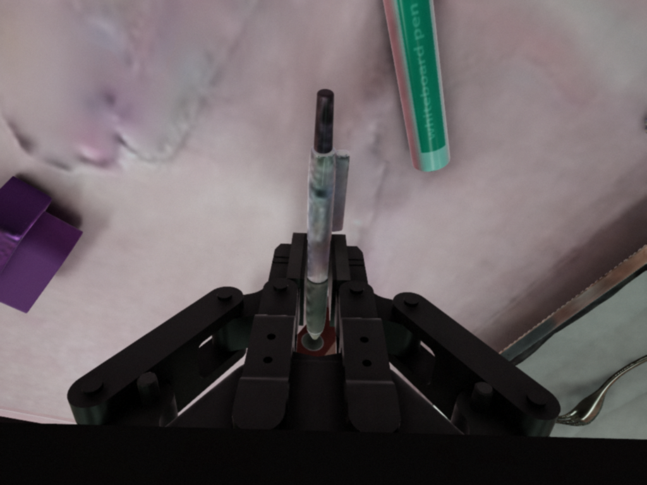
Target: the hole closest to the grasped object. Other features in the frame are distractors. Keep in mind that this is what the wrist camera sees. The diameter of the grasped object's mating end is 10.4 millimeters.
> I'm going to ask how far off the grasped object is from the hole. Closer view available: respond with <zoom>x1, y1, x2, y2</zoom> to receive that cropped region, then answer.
<zoom>270, 260, 370, 360</zoom>
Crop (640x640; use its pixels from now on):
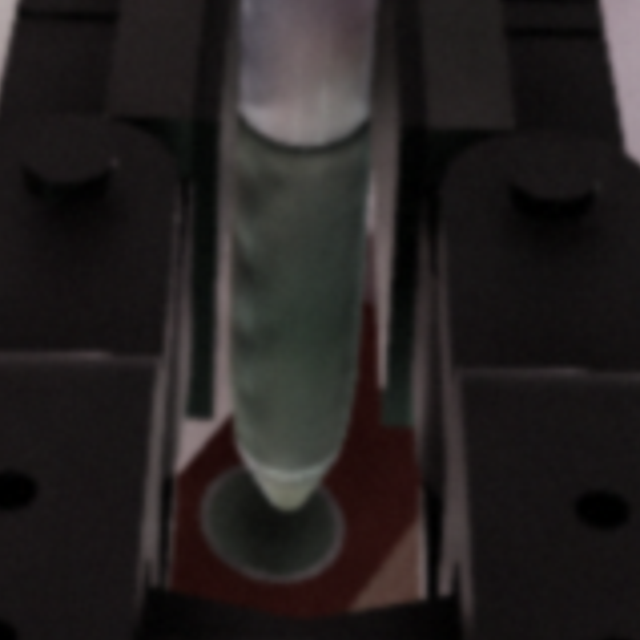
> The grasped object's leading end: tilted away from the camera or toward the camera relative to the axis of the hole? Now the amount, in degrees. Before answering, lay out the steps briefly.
Leading end at (286, 495)
50 mm back along its center line: (302, 122)
If it were straight, that would be at (410, 72)
The difference has a component of 68.8 px toward the camera
At about 9.33 px/mm, that's 68.8 / 9.33 = 7.4 mm
Its back end leans asin(7.4 / 50) = 9° that way, so its leading end points away from the camera
=> away, 9°
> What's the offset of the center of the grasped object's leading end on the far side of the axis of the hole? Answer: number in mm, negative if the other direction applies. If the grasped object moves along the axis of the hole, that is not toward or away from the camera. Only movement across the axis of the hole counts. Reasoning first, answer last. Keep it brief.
Leading end at (286, 495), hole at (272, 521)
Gap along the axis ≈ 4.3 mm
Pushed straight in, it lands at (277, 527)
Its miss has a component of 4.3 px toward the camera
Scale that way ≈ 9.31 px/mm
Offset = 4.3 / 9.31 = 0.5 mm
=> -0.5
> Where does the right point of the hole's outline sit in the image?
(334, 539)
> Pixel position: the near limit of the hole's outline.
(257, 571)
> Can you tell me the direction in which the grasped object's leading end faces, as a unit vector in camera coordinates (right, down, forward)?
[-0.04, 0.69, 0.72]
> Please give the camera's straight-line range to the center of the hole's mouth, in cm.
25.3 cm
